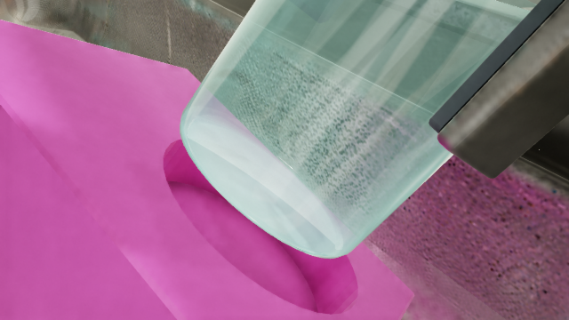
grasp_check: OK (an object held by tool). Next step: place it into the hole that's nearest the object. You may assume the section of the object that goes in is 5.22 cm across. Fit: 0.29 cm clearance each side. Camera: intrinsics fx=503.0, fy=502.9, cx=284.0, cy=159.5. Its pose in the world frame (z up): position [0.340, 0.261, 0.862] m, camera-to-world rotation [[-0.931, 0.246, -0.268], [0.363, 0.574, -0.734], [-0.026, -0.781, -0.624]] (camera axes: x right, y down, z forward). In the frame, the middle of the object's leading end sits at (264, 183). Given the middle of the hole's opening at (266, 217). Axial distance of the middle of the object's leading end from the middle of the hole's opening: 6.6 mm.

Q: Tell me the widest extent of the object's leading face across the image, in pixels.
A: 211

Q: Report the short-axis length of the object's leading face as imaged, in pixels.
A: 70

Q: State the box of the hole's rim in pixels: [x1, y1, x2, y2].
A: [163, 138, 357, 314]

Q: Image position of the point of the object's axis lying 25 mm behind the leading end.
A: (332, 103)

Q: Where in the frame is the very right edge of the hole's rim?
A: (358, 294)

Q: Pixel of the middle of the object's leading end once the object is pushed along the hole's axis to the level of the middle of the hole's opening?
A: (248, 203)

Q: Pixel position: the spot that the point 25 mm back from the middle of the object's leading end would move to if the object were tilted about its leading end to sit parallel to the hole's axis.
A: (332, 103)

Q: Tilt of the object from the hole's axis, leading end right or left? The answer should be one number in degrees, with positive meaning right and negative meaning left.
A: 0

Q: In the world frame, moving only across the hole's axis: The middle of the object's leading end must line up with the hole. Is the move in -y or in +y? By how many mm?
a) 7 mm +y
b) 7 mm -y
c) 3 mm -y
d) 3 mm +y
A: d

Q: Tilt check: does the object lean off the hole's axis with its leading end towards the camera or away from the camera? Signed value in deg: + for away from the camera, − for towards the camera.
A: -1

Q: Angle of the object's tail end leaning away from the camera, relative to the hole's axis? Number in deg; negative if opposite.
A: +1

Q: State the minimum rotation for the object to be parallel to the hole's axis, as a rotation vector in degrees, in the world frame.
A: [0, 1, 0]

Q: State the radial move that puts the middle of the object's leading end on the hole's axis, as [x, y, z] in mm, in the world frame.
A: [-3.4, 3.0, -3.2]
